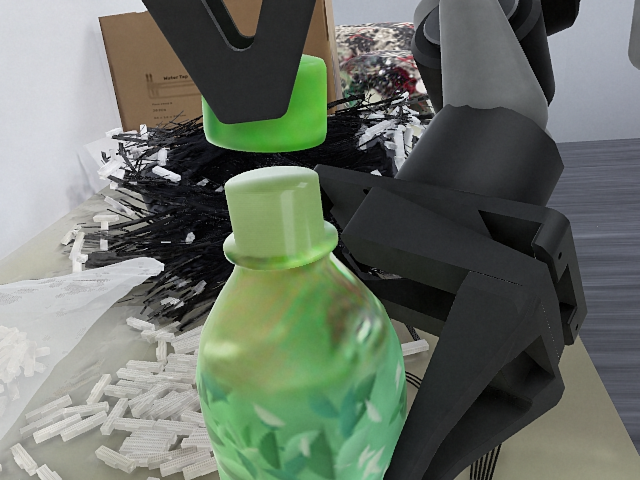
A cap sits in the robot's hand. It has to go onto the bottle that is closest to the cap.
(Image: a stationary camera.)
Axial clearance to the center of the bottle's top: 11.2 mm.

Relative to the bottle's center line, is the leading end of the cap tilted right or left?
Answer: left

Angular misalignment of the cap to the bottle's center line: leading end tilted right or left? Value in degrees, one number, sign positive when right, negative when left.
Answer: -7.4
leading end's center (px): [266, 136]
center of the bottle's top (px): [271, 180]
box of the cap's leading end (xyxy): [204, 123, 326, 152]
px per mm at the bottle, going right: 3.9
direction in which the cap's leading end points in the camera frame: [-0.03, 0.91, 0.41]
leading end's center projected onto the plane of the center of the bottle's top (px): [272, 179]
